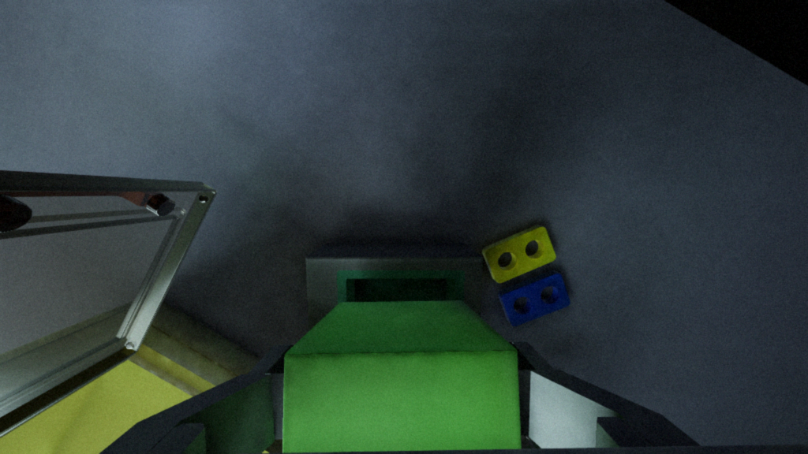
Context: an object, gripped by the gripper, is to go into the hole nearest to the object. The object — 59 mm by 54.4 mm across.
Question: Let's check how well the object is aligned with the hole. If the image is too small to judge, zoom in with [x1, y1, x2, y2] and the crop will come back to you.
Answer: [290, 204, 540, 454]
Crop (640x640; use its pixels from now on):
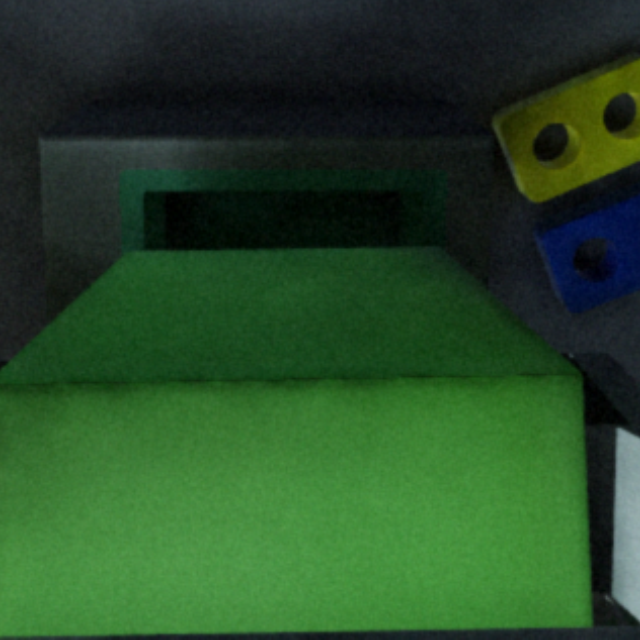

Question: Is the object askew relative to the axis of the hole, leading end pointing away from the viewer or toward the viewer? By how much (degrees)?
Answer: away, 11 deg

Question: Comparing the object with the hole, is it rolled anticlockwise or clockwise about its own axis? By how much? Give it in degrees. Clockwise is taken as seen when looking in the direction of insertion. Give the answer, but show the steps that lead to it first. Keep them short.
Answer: Across its leading end, its midline runs from (124, 401) to (445, 395)
Matched to the hole, that would run from (124, 398) to (445, 397)
So it's rolled about 1° anticlockwise
Final answer: anticlockwise, 1 deg

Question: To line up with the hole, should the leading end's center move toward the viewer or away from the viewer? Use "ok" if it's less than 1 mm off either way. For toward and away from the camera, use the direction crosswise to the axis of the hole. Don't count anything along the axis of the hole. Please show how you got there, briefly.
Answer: Leading end at (285, 398), hole at (283, 312)
Gap along the axis ≈ 24.4 mm
Pushed straight in, it lands at (284, 329)
Its miss has a component of 16.2 px away from the viewer
Scale that way ≈ 4.3 px/mm
Offset = 16.2 / 4.3 = 3.8 mm
Final answer: toward
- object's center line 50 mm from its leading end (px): (287, 589)
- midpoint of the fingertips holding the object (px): (286, 405)
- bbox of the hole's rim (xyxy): [143, 190, 424, 431]
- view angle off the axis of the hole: 28 deg
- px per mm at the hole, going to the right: 4.6
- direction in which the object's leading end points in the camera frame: [-0.01, 0.07, 1.00]
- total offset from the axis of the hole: 3.8 mm
